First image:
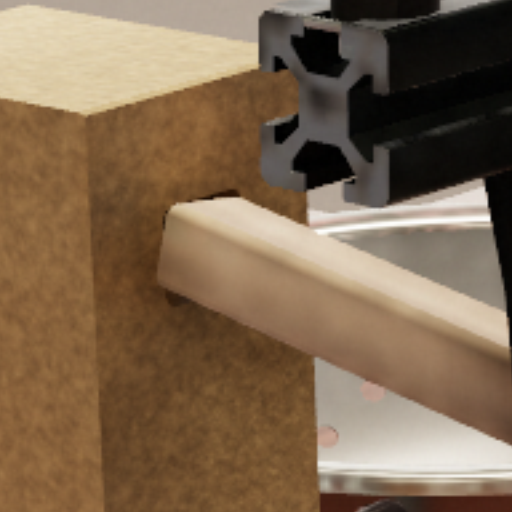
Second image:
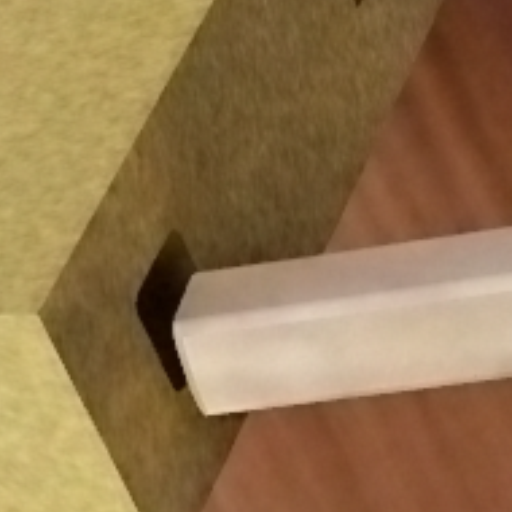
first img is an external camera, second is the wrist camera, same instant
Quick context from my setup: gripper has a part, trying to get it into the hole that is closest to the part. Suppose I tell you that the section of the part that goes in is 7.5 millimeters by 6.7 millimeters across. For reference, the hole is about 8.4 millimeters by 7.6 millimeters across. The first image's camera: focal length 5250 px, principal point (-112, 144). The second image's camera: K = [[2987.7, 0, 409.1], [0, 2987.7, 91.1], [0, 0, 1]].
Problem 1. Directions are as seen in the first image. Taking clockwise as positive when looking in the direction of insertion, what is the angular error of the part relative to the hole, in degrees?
7°

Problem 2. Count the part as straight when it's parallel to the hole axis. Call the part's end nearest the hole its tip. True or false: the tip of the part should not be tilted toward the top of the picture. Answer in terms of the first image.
True

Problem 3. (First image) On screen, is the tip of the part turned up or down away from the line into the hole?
up

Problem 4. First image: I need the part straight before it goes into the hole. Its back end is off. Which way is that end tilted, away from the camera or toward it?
Away from the camera.

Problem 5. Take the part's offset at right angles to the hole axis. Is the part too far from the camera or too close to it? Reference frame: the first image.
Too close to the camera, by 2.2 mm.
